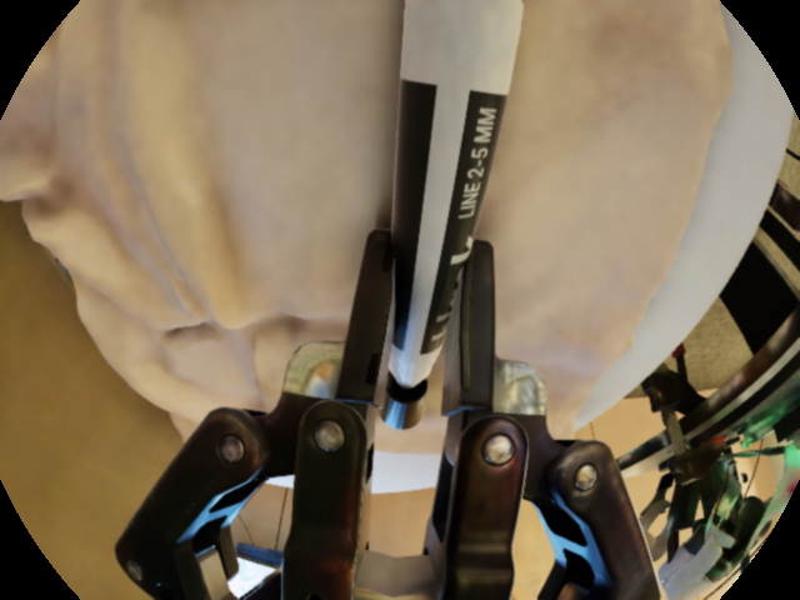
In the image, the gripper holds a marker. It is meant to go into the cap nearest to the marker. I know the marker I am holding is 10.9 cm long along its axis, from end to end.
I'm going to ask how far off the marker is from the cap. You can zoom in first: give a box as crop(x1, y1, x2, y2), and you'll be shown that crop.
crop(330, 290, 460, 420)
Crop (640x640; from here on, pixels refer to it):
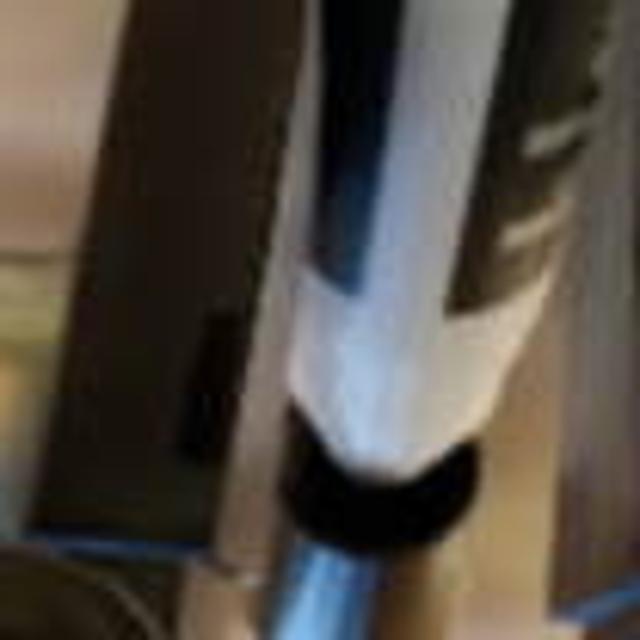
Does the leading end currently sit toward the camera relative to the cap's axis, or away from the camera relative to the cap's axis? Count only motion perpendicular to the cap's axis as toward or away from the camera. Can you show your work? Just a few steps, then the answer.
Leading end at [382, 435], cap at [376, 460]
Gap along the axis ≈ 0.5 mm
Pushed straight in, it lands at [381, 439]
Its miss has a component of 21.7 px away from the camera
Scale that way ≈ 11.75 px/mm
Offset = 21.7 / 11.75 = 1.8 mm
Answer: Away
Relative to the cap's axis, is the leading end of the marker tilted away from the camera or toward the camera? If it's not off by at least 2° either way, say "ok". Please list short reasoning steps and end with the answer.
Leading end at [382, 435]
30 mm back along its center line: [427, 181]
If it were straight, that would be at [432, 177]
The difference has a component of 5.4 px toward the camera
At about 13.31 px/mm, that's 5.4 / 13.31 = 0.4 mm
Its tail end leans asin(0.4 / 30) = 1° that way, so its leading end points away from the camera
Answer: ok
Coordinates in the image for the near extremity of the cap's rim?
[358, 548]
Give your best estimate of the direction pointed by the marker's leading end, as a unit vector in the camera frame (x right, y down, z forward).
[-0.07, 0.69, 0.72]
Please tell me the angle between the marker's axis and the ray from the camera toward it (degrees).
29°
